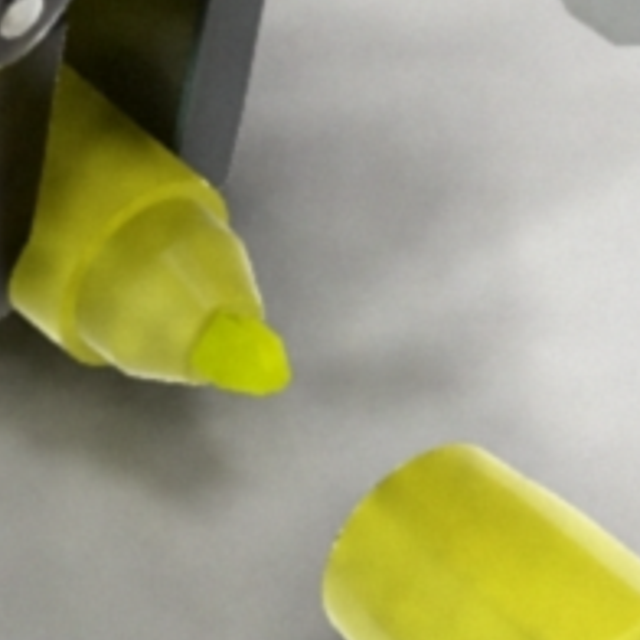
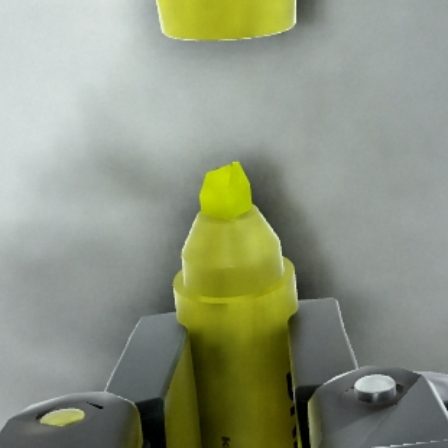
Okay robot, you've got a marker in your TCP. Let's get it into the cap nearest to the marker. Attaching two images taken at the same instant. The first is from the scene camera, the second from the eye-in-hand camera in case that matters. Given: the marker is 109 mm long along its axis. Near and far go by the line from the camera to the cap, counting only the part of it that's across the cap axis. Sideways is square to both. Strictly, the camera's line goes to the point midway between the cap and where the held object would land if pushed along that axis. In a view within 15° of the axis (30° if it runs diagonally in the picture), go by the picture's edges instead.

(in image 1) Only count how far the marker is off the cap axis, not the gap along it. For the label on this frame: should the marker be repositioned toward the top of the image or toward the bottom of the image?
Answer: Bottom
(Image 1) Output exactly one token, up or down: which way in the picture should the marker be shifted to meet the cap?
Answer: down
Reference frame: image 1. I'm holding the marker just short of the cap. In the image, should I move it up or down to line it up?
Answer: down
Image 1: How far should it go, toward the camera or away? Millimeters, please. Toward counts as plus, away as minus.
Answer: +0.7 mm
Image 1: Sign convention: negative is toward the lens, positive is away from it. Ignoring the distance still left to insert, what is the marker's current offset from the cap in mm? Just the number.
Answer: 0.7
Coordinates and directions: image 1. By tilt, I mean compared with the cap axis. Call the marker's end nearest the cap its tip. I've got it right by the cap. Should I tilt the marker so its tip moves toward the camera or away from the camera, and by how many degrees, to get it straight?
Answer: Tip toward the camera, 2°
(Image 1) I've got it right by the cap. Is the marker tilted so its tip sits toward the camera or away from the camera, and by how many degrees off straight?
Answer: Tip away from the camera, 2°
